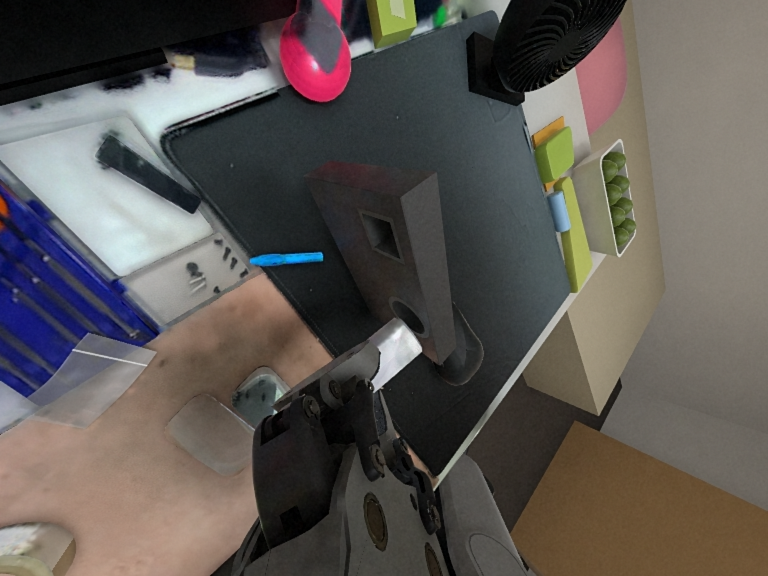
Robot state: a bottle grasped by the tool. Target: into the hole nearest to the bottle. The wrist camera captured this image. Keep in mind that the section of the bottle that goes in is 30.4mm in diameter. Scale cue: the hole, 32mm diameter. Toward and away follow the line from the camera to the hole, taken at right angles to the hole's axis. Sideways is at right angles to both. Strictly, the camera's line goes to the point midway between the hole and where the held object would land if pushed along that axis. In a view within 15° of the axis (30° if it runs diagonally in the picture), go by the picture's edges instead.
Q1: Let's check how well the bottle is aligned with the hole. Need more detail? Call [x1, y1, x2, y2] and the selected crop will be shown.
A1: [370, 270, 480, 380]
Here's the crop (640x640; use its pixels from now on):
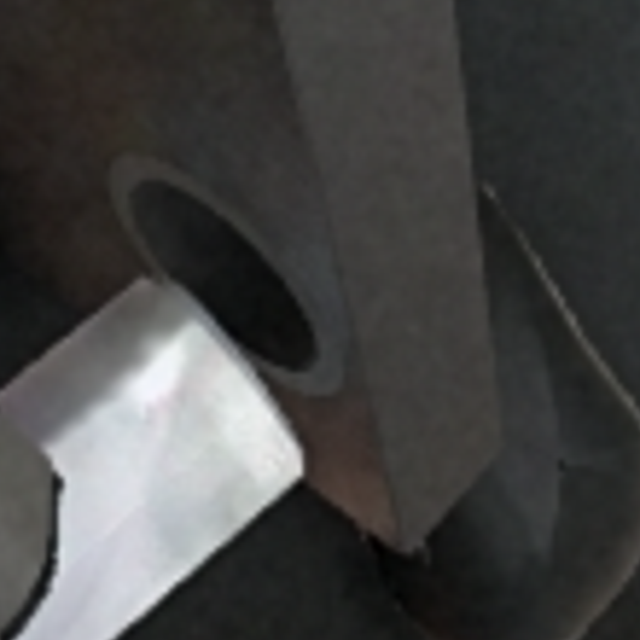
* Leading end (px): (232, 361)
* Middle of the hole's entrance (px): (219, 276)
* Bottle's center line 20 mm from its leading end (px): (106, 465)
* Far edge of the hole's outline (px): (194, 305)
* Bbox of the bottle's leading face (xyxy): [159, 270, 309, 452]
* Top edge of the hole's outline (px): (130, 185)
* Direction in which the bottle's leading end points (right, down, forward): [0.78, -0.60, 0.18]
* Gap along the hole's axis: 7 mm
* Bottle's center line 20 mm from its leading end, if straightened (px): (119, 475)
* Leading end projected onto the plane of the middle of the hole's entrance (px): (267, 325)
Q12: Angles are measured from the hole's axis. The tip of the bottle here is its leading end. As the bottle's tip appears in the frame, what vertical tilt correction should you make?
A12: Tip tilted up
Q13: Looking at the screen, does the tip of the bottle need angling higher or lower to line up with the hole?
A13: Higher
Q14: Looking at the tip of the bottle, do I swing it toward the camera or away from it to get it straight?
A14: Away
